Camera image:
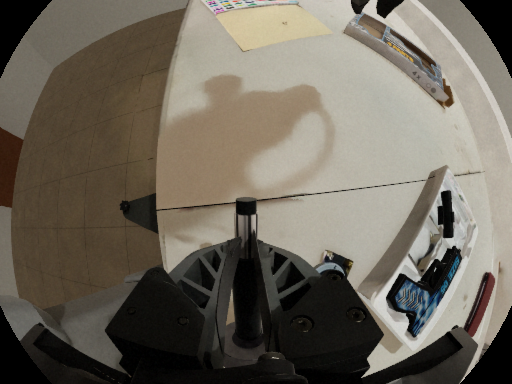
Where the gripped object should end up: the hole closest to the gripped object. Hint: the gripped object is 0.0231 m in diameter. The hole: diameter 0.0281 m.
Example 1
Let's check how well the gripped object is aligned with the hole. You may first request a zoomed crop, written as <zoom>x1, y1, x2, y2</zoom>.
<zoom>180, 220, 340, 380</zoom>
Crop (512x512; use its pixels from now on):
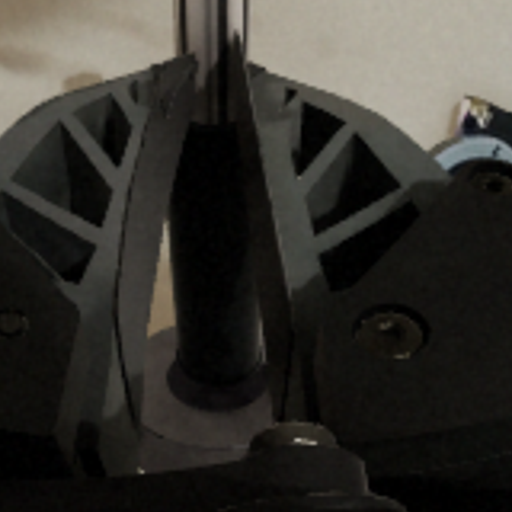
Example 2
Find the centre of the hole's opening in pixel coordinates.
[217, 376]
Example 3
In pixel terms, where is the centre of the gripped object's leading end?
[219, 355]
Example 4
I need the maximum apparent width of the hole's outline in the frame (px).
103 px
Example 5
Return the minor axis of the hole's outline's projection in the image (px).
67 px
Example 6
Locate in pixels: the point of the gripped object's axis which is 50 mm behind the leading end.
[215, 222]
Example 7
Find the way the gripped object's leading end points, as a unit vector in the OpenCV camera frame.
[0.00, 0.98, 0.18]
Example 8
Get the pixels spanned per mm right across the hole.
3.7
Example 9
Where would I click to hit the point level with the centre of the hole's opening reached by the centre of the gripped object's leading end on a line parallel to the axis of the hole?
[220, 374]
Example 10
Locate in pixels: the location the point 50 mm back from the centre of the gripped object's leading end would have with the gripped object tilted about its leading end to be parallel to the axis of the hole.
[213, 207]
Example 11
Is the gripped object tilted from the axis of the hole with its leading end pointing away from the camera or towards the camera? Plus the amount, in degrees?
away, 7.3°
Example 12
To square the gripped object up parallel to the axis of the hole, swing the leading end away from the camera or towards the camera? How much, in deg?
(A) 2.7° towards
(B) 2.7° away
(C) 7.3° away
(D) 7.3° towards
D
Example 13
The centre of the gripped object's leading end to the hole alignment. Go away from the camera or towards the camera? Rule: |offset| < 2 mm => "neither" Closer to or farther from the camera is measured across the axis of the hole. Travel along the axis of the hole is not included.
neither
